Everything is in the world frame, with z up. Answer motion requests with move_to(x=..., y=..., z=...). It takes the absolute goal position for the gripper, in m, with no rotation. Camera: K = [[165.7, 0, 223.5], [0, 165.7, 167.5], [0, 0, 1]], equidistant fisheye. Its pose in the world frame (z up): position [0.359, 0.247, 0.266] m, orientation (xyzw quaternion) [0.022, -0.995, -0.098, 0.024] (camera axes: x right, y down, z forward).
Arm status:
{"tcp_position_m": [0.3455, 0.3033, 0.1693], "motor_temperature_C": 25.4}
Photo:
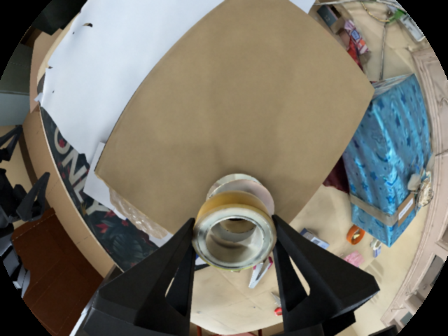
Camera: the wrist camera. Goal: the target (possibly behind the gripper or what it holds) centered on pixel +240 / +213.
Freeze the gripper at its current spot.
move_to(x=0.3455, y=0.3033, z=0.1693)

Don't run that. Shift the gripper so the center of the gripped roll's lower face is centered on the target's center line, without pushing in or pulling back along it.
move_to(x=0.3399, y=0.2990, z=0.1693)
